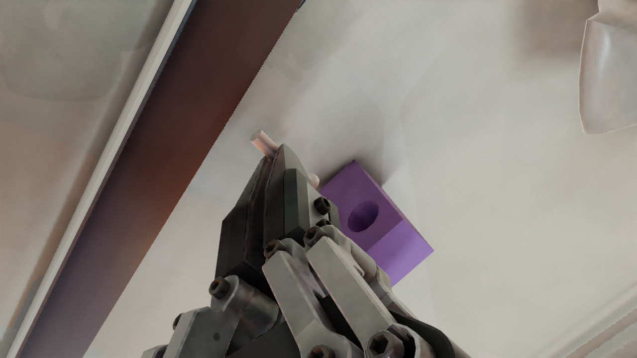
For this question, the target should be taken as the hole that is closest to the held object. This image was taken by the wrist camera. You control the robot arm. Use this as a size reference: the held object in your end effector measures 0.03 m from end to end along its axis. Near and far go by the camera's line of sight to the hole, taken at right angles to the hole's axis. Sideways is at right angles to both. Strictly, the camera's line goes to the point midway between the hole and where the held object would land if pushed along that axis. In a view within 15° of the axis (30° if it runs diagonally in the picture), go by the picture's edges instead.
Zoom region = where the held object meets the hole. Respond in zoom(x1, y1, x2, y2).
zoom(220, 110, 440, 330)
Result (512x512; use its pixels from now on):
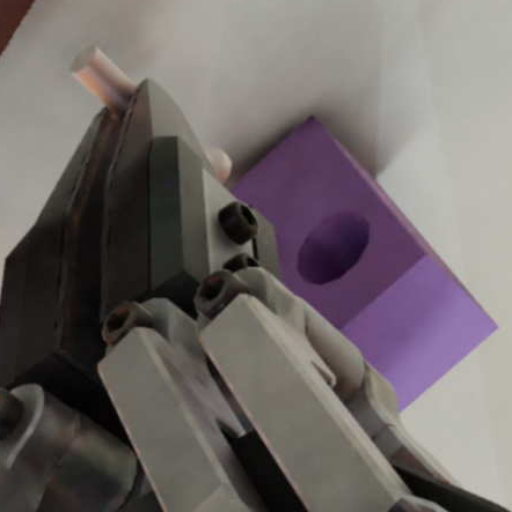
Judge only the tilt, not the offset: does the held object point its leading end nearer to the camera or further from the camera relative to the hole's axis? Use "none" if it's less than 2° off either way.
Nearer
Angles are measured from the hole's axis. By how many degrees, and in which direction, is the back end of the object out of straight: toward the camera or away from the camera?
3°, away from the camera
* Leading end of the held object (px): x=207, y=179
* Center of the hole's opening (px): x=332, y=247
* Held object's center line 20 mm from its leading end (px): x=126, y=101
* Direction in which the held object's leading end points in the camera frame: [0.62, 0.61, 0.49]
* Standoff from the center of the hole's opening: 30.3 mm
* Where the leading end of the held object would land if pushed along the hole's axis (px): x=315, y=277
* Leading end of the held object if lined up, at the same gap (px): x=227, y=147
